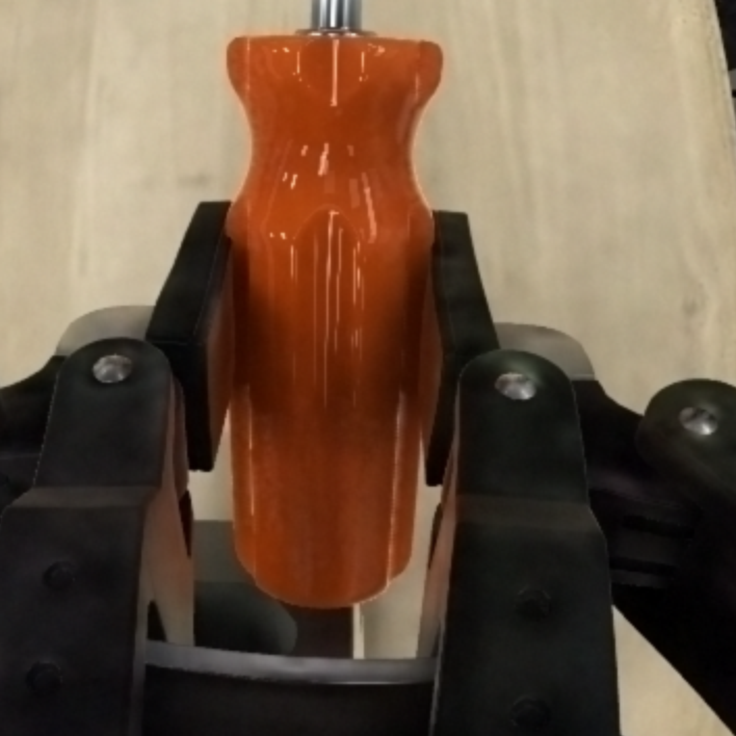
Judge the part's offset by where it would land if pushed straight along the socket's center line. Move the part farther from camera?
No

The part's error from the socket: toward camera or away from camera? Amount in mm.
Away from camera, 7.5 mm.

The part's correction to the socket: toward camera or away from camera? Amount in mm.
Toward camera, 7.5 mm.

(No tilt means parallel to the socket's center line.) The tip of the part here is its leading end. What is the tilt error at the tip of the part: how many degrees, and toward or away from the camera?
2° away from the camera

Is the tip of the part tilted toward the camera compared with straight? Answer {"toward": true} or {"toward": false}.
{"toward": false}

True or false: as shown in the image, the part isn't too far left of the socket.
True

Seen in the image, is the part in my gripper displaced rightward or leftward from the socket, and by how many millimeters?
Rightward, 21.2 mm

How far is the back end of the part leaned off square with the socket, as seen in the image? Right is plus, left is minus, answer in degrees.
4°

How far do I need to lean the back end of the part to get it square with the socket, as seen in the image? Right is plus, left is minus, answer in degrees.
-4°
